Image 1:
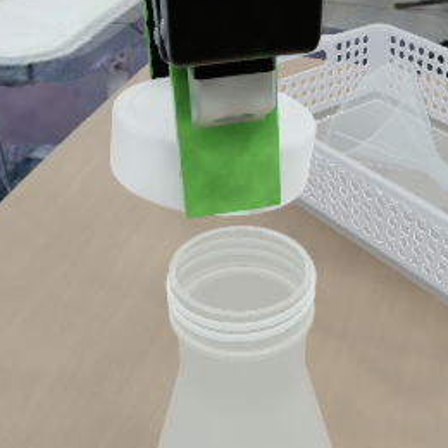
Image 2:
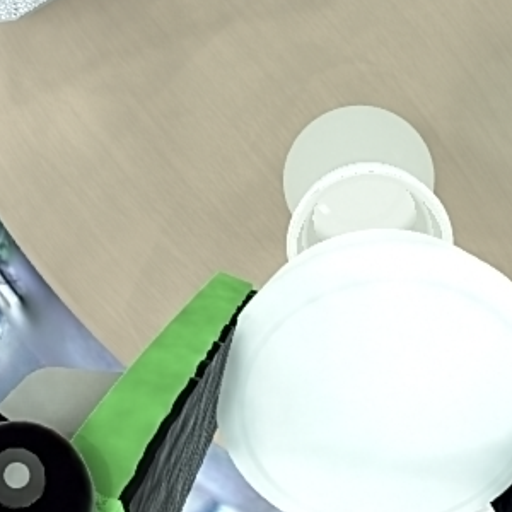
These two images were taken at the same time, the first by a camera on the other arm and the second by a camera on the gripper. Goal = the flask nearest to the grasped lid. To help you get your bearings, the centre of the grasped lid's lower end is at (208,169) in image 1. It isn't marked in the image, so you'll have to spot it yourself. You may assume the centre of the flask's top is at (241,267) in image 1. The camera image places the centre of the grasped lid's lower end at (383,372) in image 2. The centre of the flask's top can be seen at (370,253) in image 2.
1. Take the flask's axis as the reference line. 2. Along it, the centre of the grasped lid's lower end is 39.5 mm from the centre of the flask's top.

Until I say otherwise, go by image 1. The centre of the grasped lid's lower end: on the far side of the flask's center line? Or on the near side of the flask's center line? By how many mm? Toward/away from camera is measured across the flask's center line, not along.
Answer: near side, 6 mm
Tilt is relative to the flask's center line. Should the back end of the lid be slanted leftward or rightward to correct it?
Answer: It should be slanted leftward.
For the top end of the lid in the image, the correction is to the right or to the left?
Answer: left
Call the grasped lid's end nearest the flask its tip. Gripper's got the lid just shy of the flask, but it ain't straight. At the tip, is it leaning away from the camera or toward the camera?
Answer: Toward
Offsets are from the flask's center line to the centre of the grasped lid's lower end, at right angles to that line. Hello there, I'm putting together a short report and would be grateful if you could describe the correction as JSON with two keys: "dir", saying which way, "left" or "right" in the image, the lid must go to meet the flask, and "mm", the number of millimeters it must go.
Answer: {"dir": "right", "mm": 9}
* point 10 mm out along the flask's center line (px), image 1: (240,241)
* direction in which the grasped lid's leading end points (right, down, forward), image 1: [-0.13, 0.82, 0.55]
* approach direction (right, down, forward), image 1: [0.00, 0.77, 0.64]
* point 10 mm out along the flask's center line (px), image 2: (372,266)
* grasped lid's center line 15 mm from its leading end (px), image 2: (390,416)
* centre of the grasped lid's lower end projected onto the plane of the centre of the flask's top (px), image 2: (371,288)
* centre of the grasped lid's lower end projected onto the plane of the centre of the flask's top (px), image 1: (213,279)
